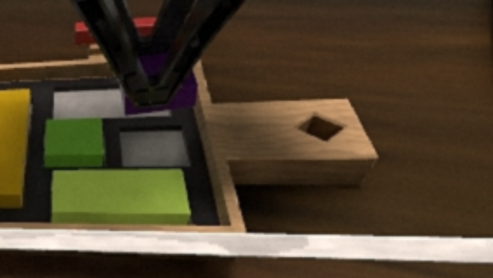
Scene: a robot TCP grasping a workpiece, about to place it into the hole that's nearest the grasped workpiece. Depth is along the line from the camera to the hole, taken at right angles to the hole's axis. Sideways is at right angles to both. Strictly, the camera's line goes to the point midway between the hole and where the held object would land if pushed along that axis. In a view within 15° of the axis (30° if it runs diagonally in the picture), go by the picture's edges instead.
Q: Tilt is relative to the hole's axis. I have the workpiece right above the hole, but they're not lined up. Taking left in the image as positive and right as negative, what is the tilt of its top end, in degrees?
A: 5.8°

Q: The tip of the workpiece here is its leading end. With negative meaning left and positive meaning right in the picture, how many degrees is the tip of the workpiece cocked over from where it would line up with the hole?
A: 5.8°

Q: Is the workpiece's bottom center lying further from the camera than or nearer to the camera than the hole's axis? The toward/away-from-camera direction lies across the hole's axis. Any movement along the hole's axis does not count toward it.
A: nearer
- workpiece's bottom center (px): (154, 92)
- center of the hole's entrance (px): (153, 145)
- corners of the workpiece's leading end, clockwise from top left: (118, 79), (184, 69), (195, 107), (124, 116)
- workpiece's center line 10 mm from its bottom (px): (155, 72)
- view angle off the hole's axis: 49.3°
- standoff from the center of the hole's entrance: 35 mm
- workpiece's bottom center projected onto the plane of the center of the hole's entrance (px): (143, 153)
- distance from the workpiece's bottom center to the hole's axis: 8 mm
